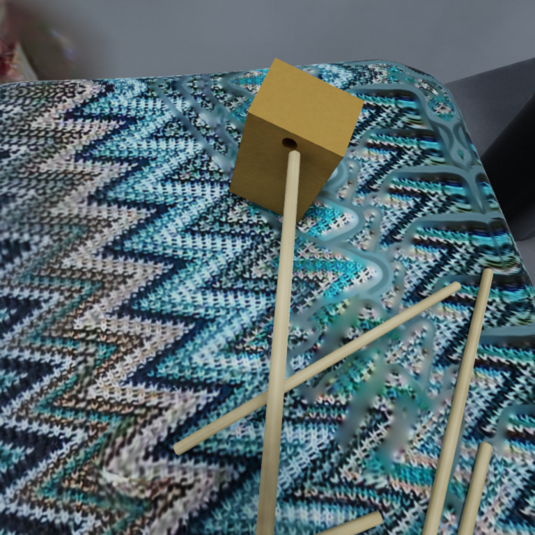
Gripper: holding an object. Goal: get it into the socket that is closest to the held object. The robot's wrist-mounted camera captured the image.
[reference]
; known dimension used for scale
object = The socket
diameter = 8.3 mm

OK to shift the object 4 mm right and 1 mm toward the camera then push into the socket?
Not yet. That move goes the wrong way. Tilt the object's tail end 15° left and 4° away from the camera, pivoting on its leading end. Move the object 4 mm left and 1 mm toward the camera. Then guide it straight in.
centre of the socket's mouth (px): (289, 144)
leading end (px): (294, 153)
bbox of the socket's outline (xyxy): [282, 137, 297, 150]
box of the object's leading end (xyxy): [288, 149, 300, 157]
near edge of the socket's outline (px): (291, 138)
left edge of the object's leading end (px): (289, 151)
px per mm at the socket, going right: 1.9
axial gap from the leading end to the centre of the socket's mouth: 3 mm
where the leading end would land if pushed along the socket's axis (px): (296, 148)
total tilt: 15°
